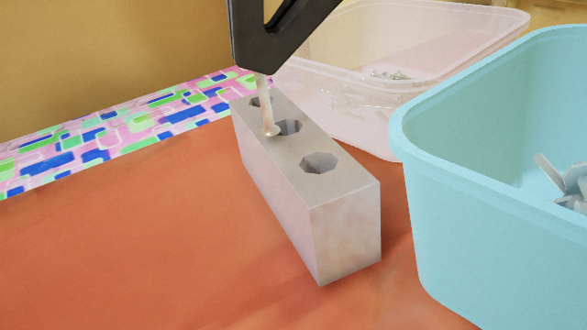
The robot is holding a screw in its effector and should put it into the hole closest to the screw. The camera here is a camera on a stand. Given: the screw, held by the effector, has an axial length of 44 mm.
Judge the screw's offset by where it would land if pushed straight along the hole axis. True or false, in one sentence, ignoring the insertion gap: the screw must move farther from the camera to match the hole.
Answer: True, it must move farther from the camera.
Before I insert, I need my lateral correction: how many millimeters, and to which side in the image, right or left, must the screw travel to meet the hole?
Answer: 6.3 mm, right
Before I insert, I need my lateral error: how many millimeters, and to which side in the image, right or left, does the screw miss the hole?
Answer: 6.3 mm, left
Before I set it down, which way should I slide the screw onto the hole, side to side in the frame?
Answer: Right
